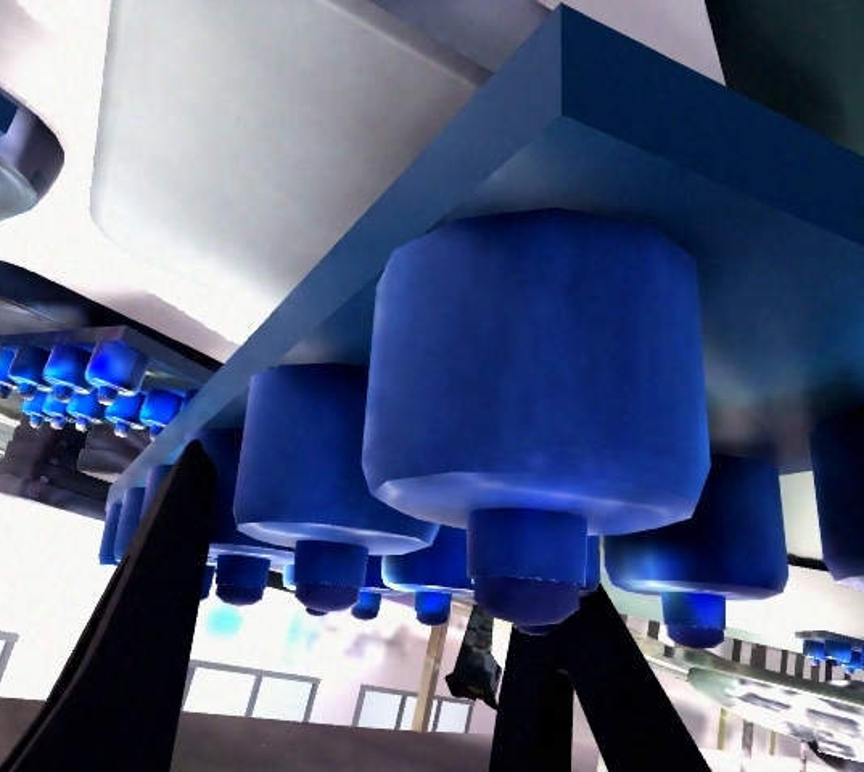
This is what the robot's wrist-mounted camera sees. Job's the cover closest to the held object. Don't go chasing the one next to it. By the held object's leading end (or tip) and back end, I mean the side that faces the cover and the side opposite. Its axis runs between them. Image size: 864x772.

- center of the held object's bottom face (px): (366, 450)
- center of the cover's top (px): (372, 255)
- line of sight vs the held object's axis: 77°
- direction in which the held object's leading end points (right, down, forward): [0.09, -0.95, 0.31]
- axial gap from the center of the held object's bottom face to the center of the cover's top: 44.3 mm
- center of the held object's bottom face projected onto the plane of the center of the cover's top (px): (427, 218)
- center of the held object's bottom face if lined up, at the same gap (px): (314, 458)

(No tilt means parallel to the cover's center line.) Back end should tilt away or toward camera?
away

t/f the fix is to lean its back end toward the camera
false

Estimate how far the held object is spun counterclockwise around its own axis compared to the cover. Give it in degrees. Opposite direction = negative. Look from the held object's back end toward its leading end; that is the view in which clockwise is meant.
-1

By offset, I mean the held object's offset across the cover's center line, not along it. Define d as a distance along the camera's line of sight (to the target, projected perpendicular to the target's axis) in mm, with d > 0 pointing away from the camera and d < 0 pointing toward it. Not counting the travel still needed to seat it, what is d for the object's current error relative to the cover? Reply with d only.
-19.9

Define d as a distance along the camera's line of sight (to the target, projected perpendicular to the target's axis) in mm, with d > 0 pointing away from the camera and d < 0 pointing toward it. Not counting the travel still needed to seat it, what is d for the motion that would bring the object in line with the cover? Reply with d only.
19.9

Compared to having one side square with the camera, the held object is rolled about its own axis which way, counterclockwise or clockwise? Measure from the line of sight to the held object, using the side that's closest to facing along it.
clockwise

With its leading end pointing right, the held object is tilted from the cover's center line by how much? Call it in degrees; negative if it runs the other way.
-10

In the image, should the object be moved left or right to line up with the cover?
Left

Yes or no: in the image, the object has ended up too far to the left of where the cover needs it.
No
